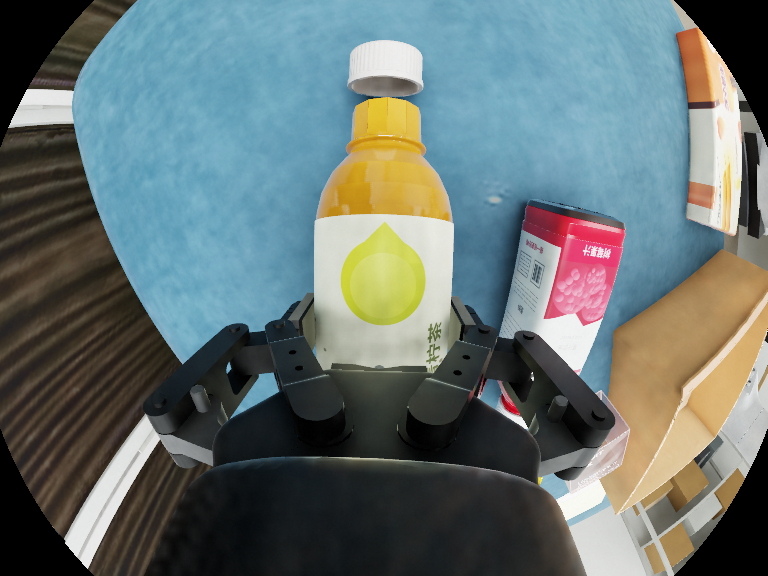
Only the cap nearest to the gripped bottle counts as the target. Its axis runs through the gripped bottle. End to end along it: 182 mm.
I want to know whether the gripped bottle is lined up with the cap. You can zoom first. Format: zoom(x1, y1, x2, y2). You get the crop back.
zoom(190, 0, 540, 350)
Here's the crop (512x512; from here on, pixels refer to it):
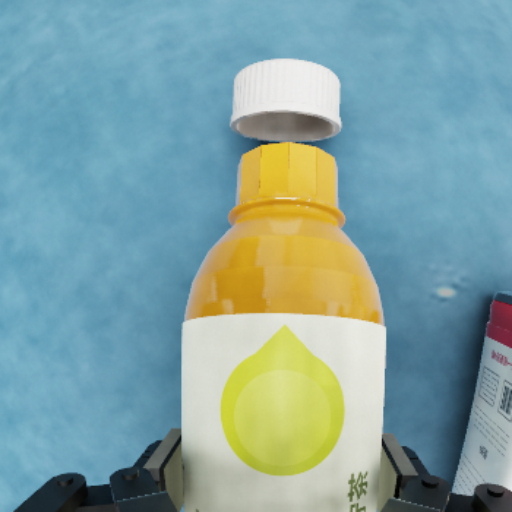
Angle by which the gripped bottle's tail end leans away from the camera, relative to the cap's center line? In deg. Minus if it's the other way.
-15
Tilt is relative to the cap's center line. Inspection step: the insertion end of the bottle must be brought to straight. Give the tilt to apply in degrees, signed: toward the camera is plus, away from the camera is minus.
15°
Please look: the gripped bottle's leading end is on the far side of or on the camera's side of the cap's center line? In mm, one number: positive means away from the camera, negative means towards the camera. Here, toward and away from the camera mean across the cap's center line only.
-7
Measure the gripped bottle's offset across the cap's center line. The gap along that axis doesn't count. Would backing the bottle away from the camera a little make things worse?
No
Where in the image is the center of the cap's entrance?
(285, 128)
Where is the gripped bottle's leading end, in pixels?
(288, 166)
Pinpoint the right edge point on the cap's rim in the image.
(334, 130)
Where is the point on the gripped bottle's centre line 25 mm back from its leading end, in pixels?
(286, 229)
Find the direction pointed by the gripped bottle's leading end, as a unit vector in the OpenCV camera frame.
[0.02, -0.99, -0.13]
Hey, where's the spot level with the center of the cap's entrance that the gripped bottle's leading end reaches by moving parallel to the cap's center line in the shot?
(289, 122)
